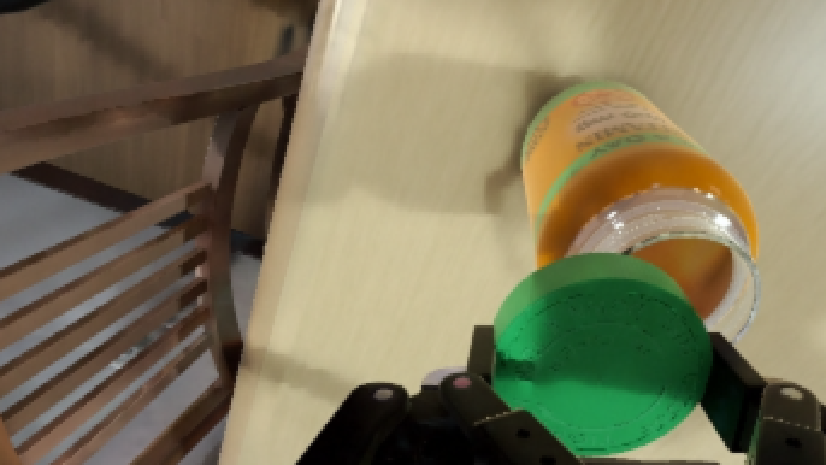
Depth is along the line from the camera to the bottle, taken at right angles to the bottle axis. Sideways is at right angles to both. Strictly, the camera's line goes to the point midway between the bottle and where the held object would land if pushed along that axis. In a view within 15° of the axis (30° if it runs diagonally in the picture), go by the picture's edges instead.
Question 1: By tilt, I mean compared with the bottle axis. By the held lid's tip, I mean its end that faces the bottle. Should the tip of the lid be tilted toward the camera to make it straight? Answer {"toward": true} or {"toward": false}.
{"toward": true}
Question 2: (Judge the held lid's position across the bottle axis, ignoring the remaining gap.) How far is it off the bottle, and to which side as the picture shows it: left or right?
29.0 mm to the left
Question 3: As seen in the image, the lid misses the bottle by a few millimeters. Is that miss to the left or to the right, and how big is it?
To the left, 29.0 mm
